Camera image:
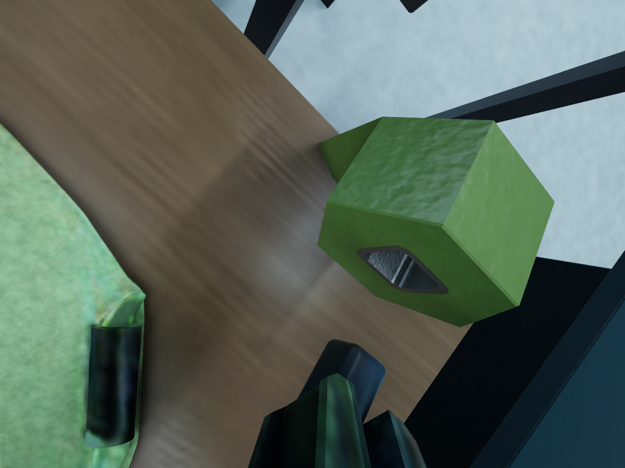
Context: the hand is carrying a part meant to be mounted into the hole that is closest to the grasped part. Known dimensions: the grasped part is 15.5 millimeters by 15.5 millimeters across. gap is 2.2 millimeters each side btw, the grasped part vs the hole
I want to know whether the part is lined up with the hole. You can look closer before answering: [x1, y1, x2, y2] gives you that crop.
[290, 220, 480, 410]
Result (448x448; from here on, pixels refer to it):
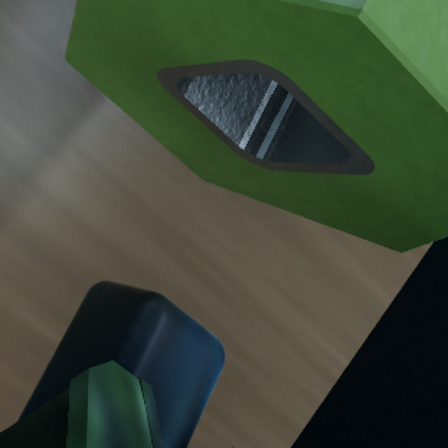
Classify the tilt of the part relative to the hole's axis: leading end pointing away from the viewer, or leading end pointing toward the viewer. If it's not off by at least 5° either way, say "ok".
ok
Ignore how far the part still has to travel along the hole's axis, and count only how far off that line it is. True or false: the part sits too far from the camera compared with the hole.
True
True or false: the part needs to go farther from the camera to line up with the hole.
False
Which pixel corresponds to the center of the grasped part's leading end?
[163, 308]
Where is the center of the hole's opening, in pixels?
[260, 120]
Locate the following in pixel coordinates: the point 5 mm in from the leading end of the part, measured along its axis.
[146, 343]
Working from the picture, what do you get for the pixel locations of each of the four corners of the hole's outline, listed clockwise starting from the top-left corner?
[165, 79], [265, 70], [363, 165], [255, 161]
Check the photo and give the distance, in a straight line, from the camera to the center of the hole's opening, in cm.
11.8 cm
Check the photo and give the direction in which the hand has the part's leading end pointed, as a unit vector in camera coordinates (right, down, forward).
[0.50, -0.77, 0.40]
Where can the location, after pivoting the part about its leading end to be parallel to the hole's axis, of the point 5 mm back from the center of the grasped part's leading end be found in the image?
[145, 343]
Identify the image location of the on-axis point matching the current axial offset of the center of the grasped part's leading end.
[168, 298]
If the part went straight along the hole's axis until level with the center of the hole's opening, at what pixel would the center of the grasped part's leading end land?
[250, 138]
